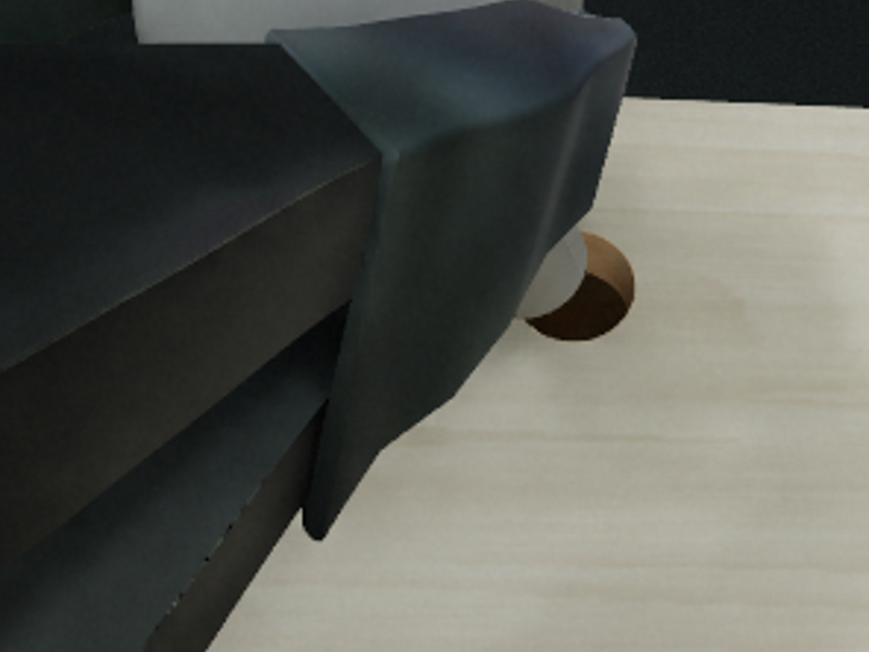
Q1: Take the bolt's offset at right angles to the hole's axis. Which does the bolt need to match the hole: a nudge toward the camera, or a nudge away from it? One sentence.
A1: It needs a nudge away from the camera.
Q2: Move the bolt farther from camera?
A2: Yes
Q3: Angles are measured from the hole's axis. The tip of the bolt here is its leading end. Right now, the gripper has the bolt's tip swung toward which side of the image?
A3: Right
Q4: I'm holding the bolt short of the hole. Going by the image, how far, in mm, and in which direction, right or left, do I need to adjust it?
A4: 5 mm, right
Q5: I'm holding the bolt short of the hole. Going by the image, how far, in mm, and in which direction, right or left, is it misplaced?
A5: 5 mm, left
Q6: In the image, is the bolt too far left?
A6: Yes
